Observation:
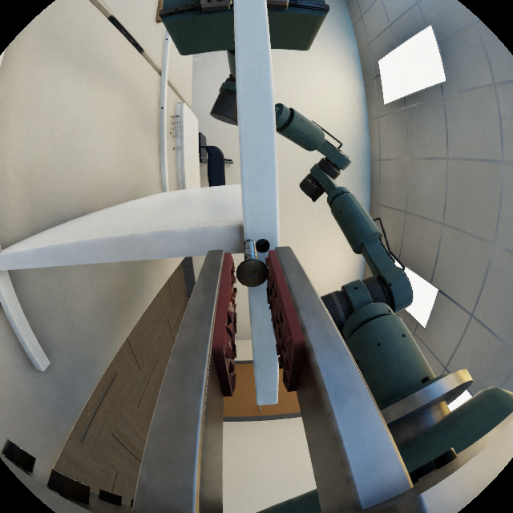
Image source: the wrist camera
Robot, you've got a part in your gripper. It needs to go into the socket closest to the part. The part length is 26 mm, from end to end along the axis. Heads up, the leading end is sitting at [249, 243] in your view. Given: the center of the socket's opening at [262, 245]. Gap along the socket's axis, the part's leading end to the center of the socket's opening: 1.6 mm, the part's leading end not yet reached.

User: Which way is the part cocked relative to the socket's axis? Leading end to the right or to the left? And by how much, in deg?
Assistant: 1° left
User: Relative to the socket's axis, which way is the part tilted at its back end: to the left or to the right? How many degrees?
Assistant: 1° right
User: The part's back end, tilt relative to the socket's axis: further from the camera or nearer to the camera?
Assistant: Further
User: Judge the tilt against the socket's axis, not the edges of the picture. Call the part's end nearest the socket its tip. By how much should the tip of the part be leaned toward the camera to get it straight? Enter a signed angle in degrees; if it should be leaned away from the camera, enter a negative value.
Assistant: -5°
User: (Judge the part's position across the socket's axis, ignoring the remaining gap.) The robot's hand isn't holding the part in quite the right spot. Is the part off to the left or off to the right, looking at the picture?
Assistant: It's off to the left.
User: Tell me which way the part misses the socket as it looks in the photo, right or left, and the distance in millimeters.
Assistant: Left, 5.4 millimeters
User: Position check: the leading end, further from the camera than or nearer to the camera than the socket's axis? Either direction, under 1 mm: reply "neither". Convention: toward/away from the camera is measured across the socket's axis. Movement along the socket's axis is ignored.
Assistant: Nearer
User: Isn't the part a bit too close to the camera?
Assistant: Yes
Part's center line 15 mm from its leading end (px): [250, 259]
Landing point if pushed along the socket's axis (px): [249, 242]
